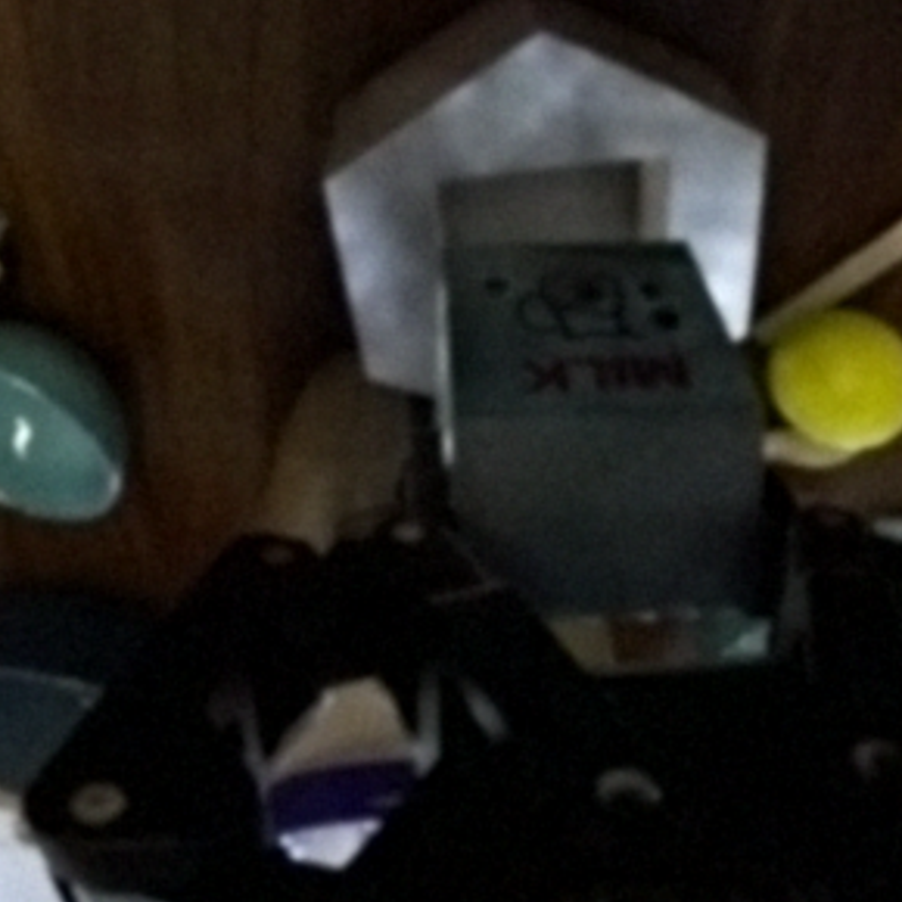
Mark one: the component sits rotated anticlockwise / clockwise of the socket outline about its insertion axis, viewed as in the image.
clockwise

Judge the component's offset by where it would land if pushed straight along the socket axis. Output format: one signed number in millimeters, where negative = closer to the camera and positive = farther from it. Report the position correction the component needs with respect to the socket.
4.8

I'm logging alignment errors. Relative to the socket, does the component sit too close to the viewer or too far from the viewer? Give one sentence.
It sits too close to the viewer.

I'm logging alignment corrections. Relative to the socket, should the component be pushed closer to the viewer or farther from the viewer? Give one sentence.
It should be pushed farther from the viewer.

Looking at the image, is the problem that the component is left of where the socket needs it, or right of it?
It's left of it.
